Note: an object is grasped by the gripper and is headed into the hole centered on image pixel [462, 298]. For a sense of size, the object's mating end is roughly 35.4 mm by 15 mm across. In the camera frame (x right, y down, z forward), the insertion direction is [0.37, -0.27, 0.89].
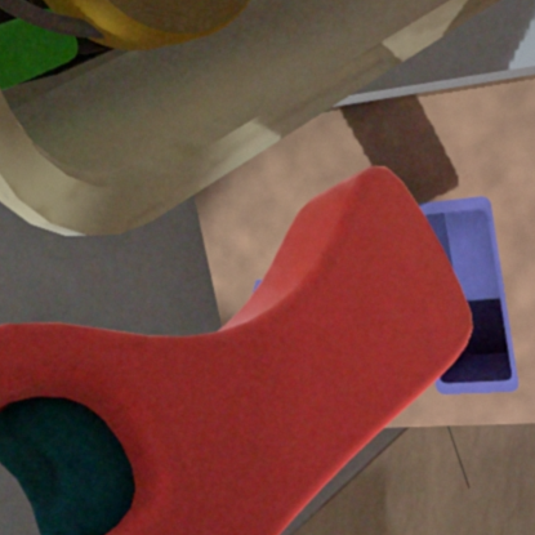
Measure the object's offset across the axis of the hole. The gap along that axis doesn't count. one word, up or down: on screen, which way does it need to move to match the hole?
down

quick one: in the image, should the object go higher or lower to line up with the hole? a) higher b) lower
b

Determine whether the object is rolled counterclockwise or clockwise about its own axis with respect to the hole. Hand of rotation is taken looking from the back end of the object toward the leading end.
counterclockwise

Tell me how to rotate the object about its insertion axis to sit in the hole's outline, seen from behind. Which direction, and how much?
Clockwise, 19.6 degrees

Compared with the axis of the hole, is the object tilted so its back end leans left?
no

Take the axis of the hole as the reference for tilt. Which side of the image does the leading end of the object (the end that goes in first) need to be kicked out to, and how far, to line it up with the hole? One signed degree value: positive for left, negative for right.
-1.7°
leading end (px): [407, 257]
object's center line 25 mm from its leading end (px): [358, 294]
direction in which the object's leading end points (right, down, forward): [0.34, -0.28, 0.90]
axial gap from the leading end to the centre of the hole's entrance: 26 mm
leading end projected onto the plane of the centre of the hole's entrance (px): [451, 227]
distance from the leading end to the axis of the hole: 15 mm
